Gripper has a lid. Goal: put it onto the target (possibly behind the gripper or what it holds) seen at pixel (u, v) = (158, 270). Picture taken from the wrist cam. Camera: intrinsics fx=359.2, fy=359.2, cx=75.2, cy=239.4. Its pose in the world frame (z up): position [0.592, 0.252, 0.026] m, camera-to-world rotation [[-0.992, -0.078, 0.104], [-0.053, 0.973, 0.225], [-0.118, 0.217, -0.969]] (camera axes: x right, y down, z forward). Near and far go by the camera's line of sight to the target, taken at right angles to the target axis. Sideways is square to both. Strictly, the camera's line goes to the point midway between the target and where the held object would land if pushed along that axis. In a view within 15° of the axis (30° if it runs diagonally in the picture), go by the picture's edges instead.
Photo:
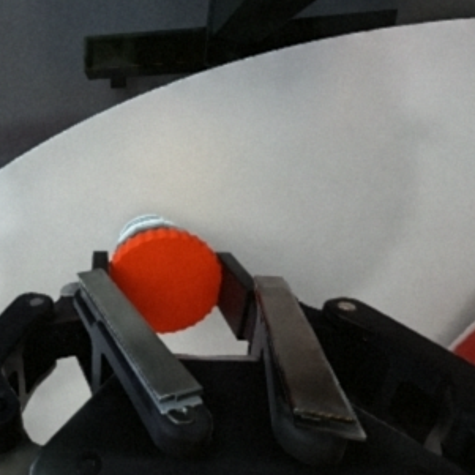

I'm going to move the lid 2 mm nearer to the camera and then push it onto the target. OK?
Not yet. Tilt the lid's back end 13 deg nearer to the camera, pivoting on its leading end. Then make that move, and push it straight on.

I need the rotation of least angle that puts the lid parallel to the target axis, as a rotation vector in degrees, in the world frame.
[12, 4, 0]

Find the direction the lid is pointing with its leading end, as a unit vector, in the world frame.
[0.07, -0.21, -0.97]

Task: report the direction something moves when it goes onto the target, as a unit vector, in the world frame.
[0.00, 0.00, -1.00]

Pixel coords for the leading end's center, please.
(161, 279)

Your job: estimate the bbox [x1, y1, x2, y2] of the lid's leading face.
[104, 227, 219, 324]

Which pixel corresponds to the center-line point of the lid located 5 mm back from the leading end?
(162, 285)

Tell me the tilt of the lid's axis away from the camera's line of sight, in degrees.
33

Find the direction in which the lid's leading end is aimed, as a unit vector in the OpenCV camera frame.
[0.05, -0.42, 0.90]

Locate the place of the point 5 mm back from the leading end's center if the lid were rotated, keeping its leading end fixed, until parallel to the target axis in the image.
(162, 283)

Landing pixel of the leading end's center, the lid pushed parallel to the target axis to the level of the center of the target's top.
(159, 274)
